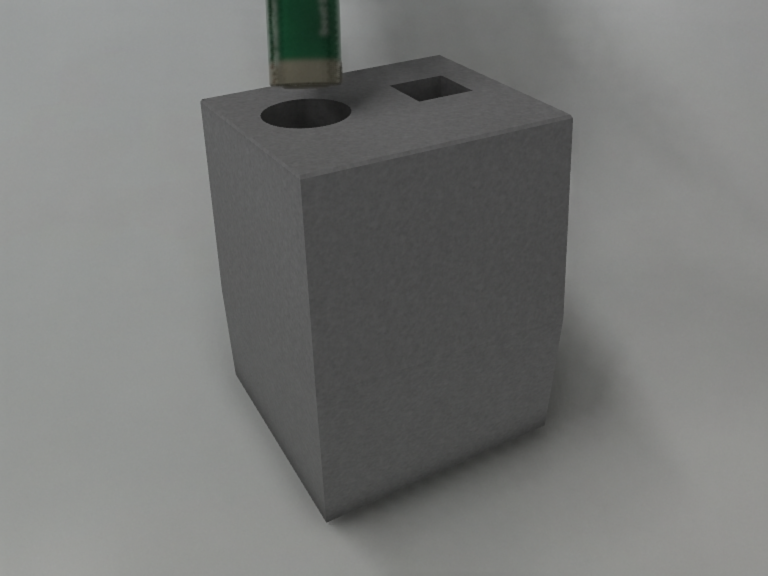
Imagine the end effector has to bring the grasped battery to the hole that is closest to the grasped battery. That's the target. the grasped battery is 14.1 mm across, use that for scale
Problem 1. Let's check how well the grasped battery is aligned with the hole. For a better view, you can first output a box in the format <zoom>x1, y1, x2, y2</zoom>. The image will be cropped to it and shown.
<zoom>180, 0, 390, 210</zoom>
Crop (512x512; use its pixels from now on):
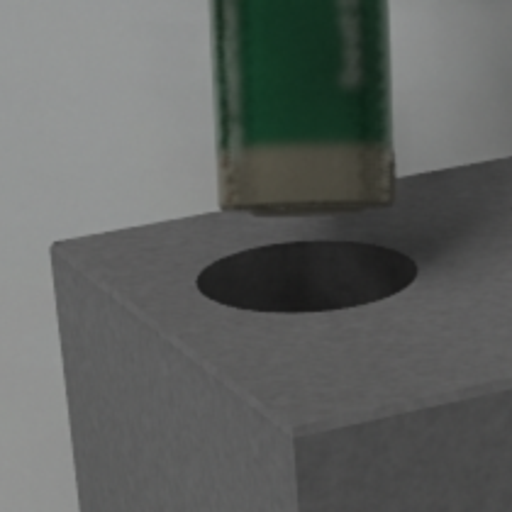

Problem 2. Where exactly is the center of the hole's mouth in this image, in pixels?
(307, 275)

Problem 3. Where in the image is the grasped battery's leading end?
(308, 214)

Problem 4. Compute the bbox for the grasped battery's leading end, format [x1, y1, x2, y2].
[218, 210, 397, 219]

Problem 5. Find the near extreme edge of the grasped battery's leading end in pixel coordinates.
(308, 211)

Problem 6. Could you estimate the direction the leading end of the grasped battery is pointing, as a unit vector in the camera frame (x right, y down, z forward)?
[0.03, 0.99, 0.14]

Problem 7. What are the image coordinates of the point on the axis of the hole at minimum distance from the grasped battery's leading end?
(303, 214)

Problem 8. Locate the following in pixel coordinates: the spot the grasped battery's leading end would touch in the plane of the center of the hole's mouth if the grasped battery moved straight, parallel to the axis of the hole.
(312, 275)

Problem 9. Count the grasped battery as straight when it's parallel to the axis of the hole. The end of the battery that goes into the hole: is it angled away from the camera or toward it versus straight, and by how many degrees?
Toward the camera, 19°

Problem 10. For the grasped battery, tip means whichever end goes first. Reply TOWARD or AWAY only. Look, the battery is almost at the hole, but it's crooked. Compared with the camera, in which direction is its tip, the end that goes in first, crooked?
TOWARD
